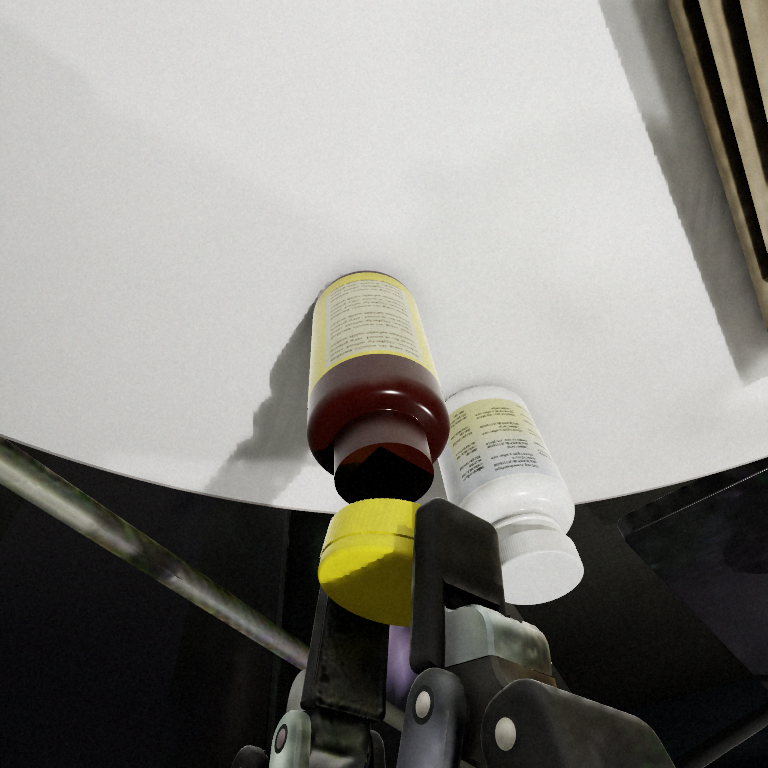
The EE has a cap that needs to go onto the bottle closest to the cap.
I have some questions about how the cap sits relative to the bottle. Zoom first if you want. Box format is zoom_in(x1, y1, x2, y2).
zoom_in(270, 390, 510, 630)
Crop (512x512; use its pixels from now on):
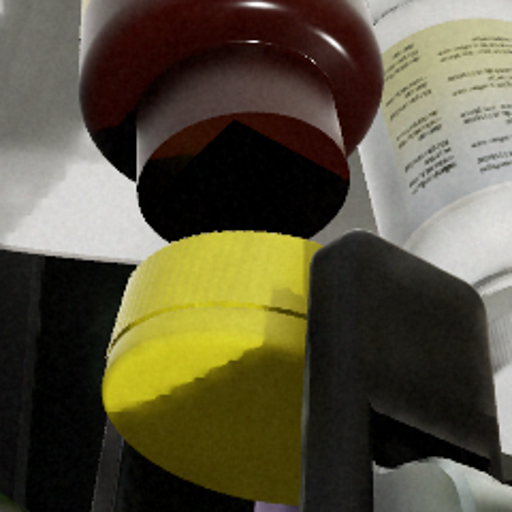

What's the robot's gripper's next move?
Tilt the cap's tail end 15 degrees to the right, pivoting on its leading end. Move the cap 2 mm to the left. Then push it straight on.

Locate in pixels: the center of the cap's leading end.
x=274, y=326

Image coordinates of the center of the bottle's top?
x=244, y=189

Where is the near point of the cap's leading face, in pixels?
x=261, y=230

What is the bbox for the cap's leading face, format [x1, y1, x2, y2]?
[126, 229, 429, 407]

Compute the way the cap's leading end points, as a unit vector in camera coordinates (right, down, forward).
[0.17, -0.63, 0.76]

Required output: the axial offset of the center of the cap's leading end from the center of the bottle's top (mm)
24

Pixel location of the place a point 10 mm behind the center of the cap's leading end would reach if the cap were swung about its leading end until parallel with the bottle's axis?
x=283, y=395
